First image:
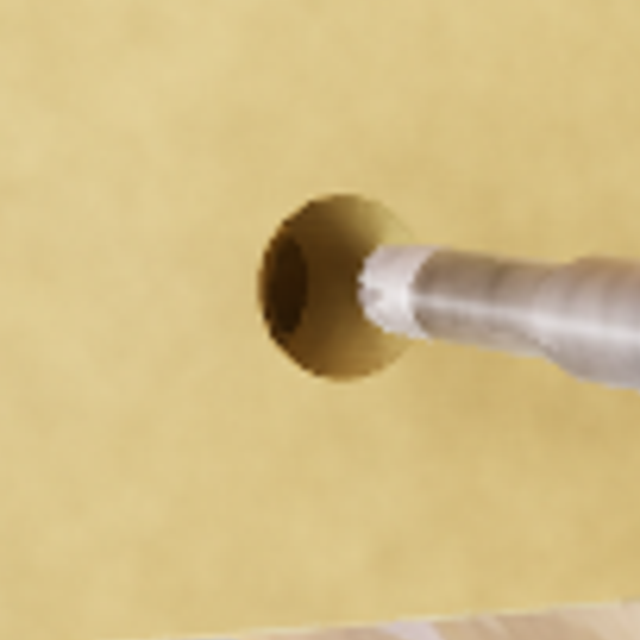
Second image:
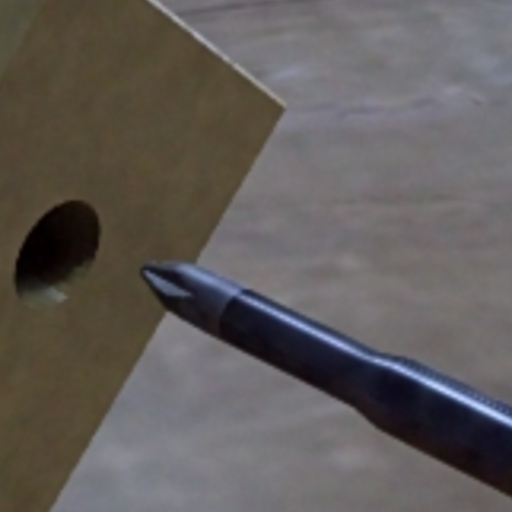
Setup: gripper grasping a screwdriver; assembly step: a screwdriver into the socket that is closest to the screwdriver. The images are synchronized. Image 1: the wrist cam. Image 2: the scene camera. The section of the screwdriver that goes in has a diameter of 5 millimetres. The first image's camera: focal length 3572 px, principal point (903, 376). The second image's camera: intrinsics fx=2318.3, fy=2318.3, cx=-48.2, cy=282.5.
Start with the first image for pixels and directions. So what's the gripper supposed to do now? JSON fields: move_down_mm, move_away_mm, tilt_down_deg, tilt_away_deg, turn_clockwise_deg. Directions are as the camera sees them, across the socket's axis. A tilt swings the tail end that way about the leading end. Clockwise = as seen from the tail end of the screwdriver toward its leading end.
{"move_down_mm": 0.3, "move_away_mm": 2.7, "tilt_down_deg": -3, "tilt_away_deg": 3, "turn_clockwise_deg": 0}
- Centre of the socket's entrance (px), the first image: (344, 287)
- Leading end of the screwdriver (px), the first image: (368, 282)
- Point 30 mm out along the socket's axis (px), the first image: (604, 295)
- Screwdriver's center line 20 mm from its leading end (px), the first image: (528, 307)
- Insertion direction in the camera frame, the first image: [-0.57, -0.03, 0.82]
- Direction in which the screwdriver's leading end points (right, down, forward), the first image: [-0.53, -0.08, 0.85]
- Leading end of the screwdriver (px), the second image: (145, 270)
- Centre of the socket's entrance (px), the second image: (57, 254)
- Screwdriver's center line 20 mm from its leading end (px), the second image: (320, 357)
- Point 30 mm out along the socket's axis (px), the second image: (312, 404)
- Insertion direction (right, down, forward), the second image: [-0.66, -0.41, 0.62]
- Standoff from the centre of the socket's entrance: 8.8 mm
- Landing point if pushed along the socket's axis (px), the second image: (75, 230)
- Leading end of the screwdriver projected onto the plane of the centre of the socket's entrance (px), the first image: (300, 280)
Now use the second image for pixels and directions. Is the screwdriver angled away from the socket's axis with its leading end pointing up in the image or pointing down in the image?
Down
